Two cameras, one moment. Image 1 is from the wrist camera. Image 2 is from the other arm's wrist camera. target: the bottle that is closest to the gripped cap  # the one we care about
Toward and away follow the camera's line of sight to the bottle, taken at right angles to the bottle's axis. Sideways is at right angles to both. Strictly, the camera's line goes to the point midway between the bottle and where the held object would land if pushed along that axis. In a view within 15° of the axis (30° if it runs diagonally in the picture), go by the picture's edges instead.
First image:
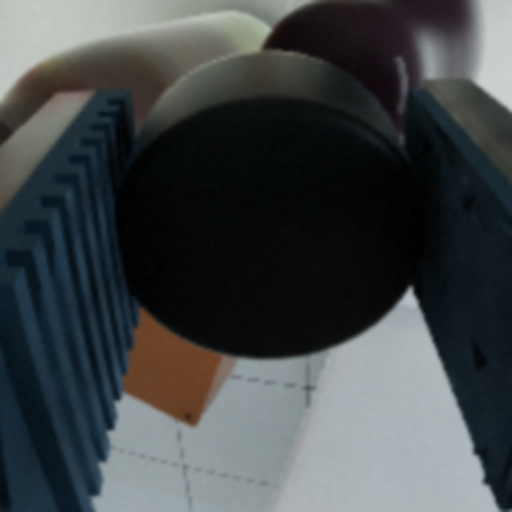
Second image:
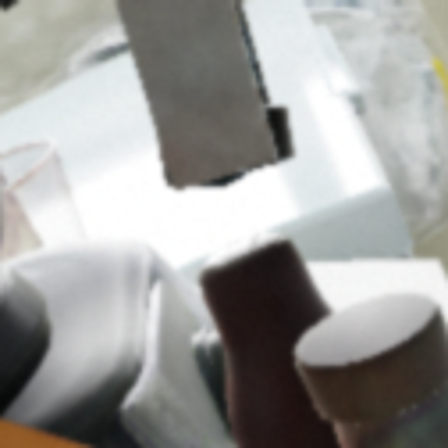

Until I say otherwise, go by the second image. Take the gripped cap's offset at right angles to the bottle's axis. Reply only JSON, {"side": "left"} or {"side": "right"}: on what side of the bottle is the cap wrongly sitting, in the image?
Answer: {"side": "right"}

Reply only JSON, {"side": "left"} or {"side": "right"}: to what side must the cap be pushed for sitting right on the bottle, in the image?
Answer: {"side": "left"}

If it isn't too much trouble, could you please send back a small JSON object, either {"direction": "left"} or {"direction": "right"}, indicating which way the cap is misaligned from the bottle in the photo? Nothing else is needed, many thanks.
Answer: {"direction": "right"}

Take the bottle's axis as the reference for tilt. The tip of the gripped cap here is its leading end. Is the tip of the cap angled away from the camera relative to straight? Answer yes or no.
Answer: no

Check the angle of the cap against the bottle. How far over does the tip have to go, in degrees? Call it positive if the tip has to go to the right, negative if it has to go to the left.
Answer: +12.6°

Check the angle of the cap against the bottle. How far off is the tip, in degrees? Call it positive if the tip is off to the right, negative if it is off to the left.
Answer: -12.6°

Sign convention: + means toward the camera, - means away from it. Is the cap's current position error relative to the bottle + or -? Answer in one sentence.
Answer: The error is +.

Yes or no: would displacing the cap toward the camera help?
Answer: No

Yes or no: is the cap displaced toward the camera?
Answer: Yes
